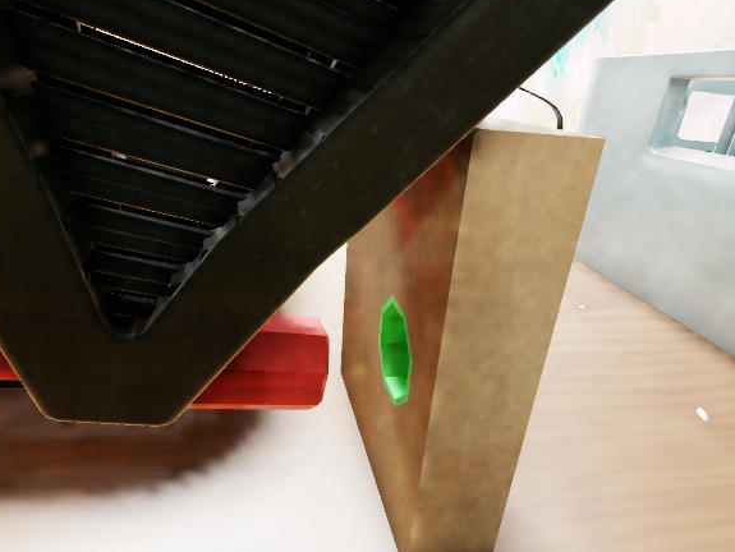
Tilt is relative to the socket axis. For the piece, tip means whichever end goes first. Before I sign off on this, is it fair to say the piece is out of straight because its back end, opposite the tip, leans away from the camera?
No

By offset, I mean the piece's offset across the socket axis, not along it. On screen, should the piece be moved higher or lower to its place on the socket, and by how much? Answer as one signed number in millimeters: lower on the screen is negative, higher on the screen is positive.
+1.1 mm

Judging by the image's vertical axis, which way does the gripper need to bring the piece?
Up

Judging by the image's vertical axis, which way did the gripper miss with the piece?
Down

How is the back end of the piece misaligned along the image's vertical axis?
Tilted up

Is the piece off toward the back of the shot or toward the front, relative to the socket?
Toward the front

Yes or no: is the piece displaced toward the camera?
Yes
